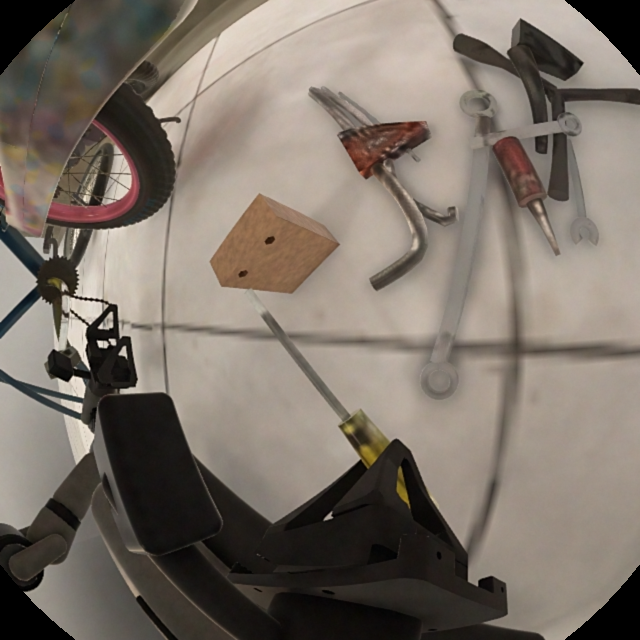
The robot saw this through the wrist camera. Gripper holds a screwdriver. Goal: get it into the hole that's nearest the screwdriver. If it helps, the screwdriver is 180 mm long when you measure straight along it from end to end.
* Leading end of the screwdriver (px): [248, 291]
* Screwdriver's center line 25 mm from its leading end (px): [270, 322]
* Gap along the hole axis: 19.9 mm
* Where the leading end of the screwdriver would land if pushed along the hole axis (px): [236, 269]
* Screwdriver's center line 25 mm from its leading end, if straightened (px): [266, 323]

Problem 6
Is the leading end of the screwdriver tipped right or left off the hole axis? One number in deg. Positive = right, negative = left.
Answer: -5

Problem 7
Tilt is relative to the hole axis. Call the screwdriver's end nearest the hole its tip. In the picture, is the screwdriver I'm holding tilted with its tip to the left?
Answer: Yes

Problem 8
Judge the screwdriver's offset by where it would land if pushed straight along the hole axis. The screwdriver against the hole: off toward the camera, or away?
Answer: toward the camera

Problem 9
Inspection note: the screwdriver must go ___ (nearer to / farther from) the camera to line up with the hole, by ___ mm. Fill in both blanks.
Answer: Farther from, 8.6 mm

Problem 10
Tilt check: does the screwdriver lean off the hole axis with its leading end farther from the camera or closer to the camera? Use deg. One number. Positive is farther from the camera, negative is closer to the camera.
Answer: -5
